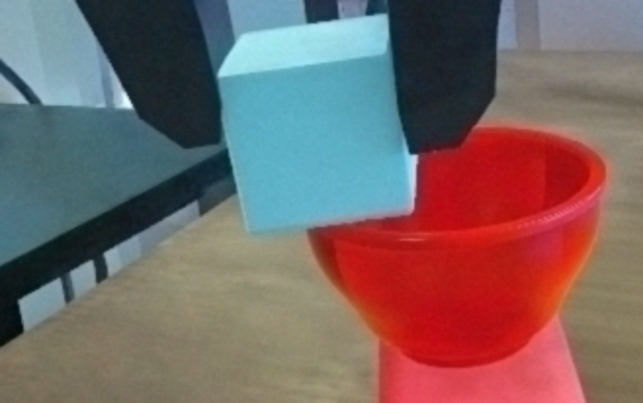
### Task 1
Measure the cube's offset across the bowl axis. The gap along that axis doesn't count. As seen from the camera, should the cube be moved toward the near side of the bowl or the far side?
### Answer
far
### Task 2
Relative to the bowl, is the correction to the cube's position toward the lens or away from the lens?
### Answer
Away from the lens
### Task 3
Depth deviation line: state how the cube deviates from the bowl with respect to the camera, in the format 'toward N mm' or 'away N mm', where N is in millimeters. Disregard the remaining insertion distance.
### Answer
toward 5.8 mm
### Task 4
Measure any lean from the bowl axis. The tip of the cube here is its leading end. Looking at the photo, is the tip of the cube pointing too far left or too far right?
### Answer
It's pointing too far right.
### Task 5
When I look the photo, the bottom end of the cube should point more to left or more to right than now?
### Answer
left
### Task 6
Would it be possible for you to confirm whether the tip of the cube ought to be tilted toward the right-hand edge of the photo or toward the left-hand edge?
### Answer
It ought to be tilted toward the left-hand edge.
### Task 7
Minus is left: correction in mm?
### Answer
16.8 mm
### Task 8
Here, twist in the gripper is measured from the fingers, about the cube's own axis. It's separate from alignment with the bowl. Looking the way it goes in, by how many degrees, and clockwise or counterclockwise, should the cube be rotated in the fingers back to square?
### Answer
It should be rotated 3.1° counterclockwise back to square.
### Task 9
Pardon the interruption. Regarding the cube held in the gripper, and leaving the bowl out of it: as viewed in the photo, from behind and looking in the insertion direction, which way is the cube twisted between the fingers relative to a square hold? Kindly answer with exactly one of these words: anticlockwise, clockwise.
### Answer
clockwise
